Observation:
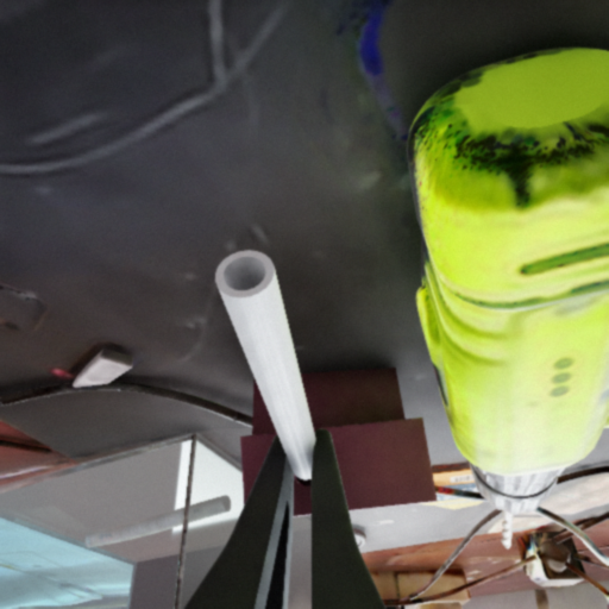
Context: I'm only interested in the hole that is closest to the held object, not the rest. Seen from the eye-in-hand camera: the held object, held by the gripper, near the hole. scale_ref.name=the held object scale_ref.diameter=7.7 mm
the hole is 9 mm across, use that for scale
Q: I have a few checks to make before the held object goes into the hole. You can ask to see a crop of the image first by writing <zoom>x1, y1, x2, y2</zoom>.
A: <zoom>250, 400, 370, 520</zoom>
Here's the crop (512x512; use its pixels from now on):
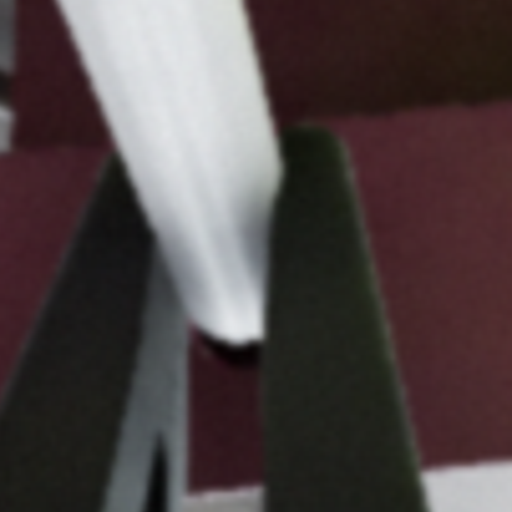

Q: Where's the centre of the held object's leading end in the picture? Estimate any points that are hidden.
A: x=241, y=275

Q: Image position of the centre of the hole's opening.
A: x=246, y=301

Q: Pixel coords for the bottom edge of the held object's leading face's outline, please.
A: x=239, y=341

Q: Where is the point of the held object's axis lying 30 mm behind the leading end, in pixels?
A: x=179, y=83

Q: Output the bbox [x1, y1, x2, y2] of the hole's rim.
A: [182, 234, 310, 368]

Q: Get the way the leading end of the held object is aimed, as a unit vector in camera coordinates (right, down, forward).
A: [0.10, 0.57, 0.82]

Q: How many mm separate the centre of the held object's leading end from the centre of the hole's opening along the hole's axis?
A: Hard to tell when looking along the axis: probably 20 to 37 mm. A side view would settle it.

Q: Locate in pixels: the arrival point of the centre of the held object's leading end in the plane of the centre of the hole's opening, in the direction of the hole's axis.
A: x=248, y=293

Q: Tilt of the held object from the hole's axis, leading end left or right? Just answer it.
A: right

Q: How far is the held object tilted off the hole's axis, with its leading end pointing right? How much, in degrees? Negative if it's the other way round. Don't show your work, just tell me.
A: 5

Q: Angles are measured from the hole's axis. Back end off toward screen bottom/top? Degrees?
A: Toward screen top, 15°
